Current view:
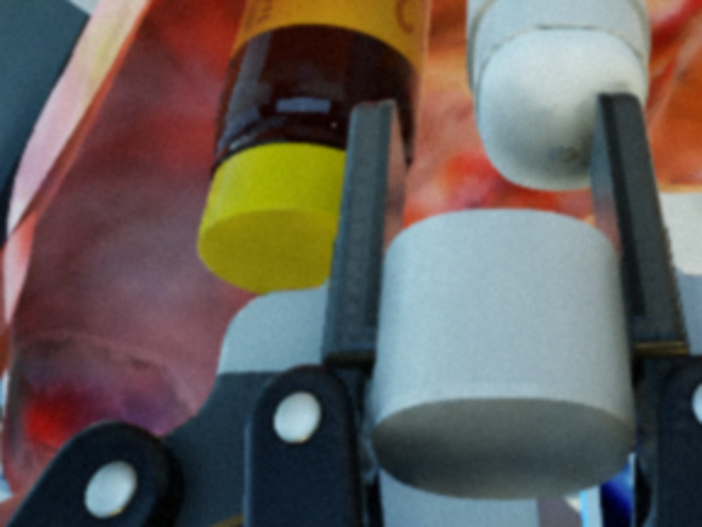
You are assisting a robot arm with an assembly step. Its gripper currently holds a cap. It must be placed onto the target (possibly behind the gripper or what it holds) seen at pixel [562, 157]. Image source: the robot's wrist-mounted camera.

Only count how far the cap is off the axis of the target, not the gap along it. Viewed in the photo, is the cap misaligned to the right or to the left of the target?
Left
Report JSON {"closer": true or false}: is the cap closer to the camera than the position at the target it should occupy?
{"closer": true}
